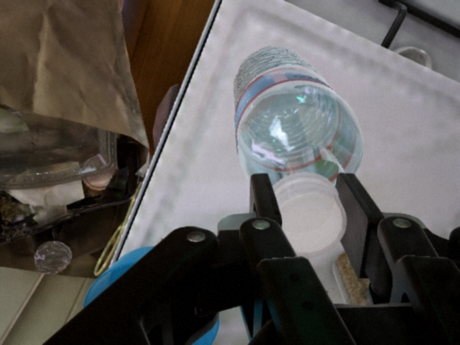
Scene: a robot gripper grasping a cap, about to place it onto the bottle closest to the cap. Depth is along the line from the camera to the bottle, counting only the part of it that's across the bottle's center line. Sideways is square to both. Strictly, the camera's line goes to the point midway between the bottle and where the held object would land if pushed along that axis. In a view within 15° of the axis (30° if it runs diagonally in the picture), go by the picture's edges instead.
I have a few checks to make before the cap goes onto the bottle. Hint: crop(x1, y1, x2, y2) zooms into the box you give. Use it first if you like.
crop(190, 100, 360, 270)
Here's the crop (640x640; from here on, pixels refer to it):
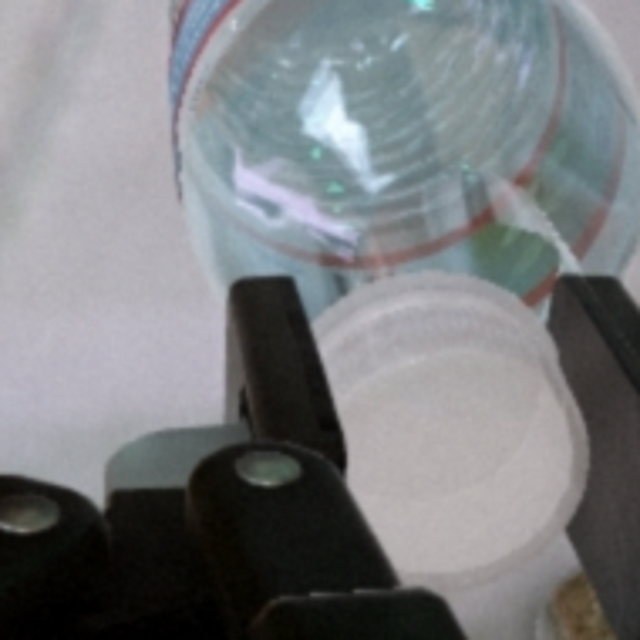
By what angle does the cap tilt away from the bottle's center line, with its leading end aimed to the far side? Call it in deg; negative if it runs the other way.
-2.1
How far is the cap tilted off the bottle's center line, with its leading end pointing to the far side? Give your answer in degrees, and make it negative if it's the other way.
-2.1
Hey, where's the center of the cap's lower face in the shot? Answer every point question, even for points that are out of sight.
(420, 399)
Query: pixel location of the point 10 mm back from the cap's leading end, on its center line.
(438, 450)
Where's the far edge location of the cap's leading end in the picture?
(467, 509)
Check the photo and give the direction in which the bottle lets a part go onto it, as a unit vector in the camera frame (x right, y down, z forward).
[-0.01, -0.39, 0.92]
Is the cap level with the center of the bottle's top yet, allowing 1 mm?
no
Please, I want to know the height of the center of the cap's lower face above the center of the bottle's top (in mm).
16.4
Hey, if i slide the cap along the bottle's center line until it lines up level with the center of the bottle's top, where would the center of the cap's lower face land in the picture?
(396, 330)
